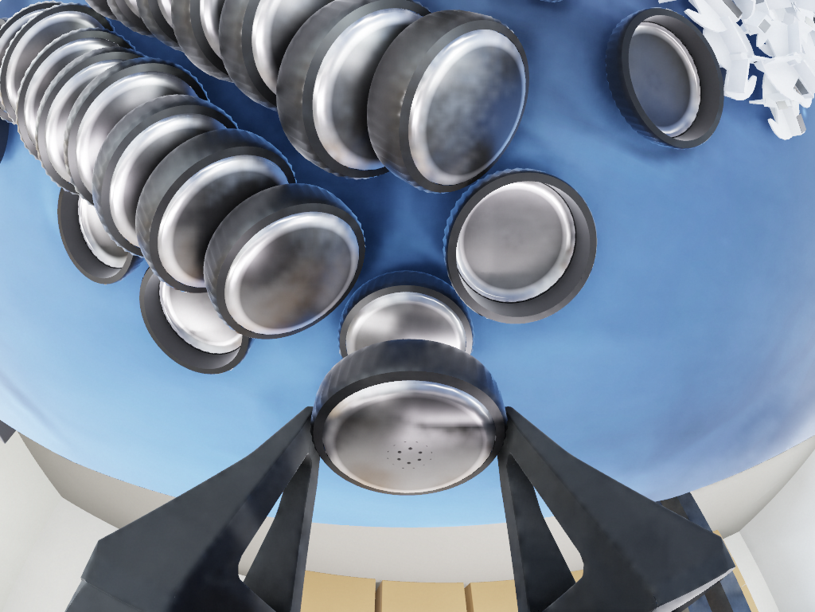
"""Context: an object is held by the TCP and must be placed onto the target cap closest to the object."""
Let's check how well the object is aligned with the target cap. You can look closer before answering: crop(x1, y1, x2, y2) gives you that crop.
crop(250, 240, 570, 560)
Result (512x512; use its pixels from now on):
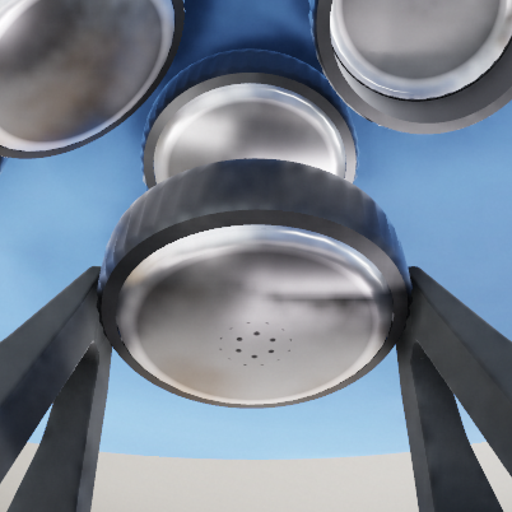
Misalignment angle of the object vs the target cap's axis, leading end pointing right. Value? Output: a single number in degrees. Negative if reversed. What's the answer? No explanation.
0
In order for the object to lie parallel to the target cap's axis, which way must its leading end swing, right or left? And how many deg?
0 degrees
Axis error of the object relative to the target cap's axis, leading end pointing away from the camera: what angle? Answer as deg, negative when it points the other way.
-1
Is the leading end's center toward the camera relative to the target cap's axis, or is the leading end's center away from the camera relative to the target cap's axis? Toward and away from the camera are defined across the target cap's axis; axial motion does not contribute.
Toward
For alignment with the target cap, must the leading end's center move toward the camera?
No
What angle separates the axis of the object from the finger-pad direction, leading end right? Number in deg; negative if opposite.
-1
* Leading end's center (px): (253, 279)
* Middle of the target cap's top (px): (250, 178)
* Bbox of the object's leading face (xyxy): [107, 155, 400, 365]
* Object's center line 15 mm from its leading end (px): (255, 339)
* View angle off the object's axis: 45 degrees
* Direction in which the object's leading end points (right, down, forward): [-0.01, -0.46, 0.89]
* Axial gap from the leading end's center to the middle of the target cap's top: 38 mm
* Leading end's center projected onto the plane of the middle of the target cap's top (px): (251, 172)
